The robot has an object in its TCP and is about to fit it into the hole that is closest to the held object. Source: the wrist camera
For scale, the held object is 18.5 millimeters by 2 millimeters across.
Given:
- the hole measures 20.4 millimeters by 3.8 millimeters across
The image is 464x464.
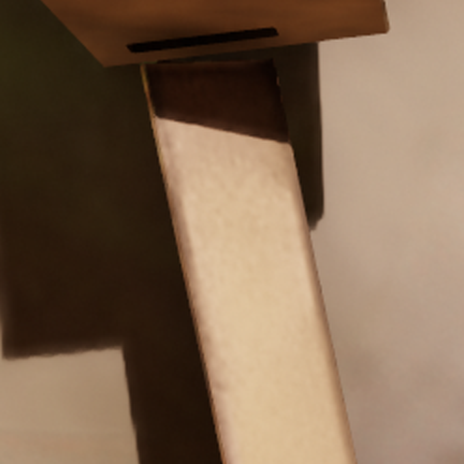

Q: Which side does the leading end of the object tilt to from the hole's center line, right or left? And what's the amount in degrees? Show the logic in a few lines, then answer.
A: Leading end at [208, 62]
50 mm back along its center line: [283, 424]
If it were straight, that would be at [252, 430]
The difference has a component of 31.7 px right
At about 7.4 px/mm, that's 31.7 / 7.4 = 4.3 mm
Its rear end leans asin(4.3 / 50) = 5° that way, so its leading end points left
So: Left, 5 deg
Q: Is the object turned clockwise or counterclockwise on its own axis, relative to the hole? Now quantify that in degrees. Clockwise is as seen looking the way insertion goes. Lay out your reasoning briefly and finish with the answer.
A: Across its leading end, its midline runs from [141, 65] to [271, 60]
Matched to the hole, that would run from [141, 76] to [275, 48]
So it's rolled about 29° clockwise
So: Clockwise, 29 deg
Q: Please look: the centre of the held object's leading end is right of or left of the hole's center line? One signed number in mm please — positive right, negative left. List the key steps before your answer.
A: Leading end at [208, 62], hole at [202, 40]
Gap along the axis ≈ 3.1 mm
Pushed straight in, it lands at [205, 40]
Its miss has a component of 2.7 px right
Scale that way ≈ 7.49 px/mm
Offset = 2.7 / 7.49 = 0.4 mm
So: 0.4
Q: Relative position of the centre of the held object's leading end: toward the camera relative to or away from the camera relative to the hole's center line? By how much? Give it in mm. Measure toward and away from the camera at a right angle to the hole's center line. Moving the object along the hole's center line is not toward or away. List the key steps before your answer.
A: Leading end at [208, 62], hole at [202, 40]
Gap along the axis ≈ 3.1 mm
Pushed straight in, it lands at [205, 40]
Its miss has a component of 0.1 px away from the camera
Scale that way ≈ 2.5 px/mm
Offset = 0.1 / 2.5 = 0.0 mm
So: 0.0 mm
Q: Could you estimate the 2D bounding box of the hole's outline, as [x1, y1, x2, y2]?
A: [124, 26, 279, 53]
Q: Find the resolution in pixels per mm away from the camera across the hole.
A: 2.5
